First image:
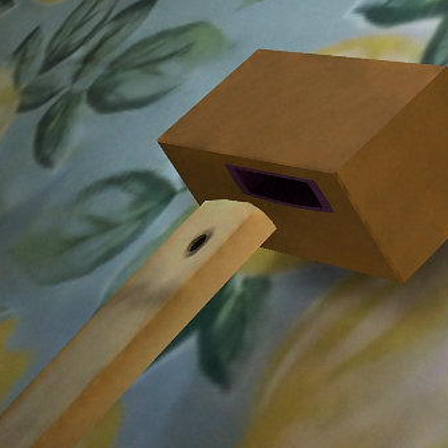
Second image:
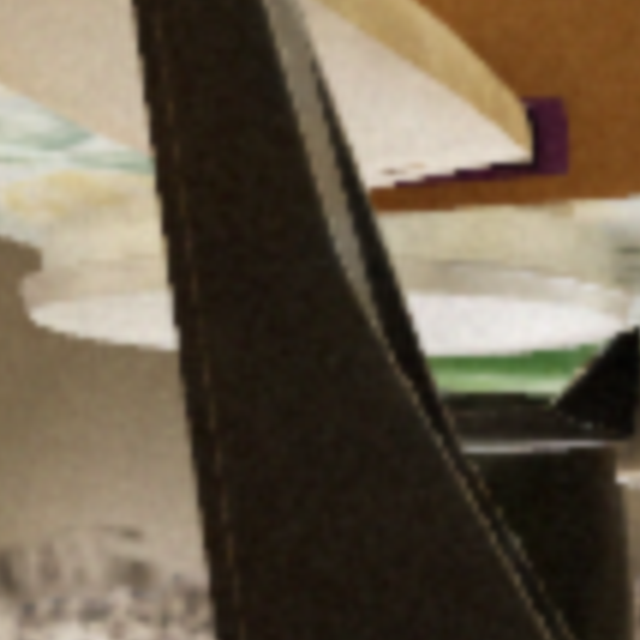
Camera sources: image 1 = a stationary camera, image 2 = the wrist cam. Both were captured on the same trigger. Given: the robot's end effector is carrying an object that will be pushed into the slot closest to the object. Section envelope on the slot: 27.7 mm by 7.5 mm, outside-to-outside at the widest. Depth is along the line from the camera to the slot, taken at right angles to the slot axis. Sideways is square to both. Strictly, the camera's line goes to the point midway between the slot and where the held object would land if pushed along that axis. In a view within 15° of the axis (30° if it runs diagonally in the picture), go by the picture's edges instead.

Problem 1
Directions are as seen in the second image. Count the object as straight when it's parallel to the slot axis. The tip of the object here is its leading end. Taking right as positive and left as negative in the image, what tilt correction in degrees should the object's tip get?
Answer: 2.0°

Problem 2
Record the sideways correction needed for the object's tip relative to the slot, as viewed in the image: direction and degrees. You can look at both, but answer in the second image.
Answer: Right, 2.0°

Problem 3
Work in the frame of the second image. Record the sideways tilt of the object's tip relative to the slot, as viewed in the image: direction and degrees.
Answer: Left, 2.0°

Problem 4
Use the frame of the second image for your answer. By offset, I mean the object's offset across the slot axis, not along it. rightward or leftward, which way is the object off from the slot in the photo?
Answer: rightward

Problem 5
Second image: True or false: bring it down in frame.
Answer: False

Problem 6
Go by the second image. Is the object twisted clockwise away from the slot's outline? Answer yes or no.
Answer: No

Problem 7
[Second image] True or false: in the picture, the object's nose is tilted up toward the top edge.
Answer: False

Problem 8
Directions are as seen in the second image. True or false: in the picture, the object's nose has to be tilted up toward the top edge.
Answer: True
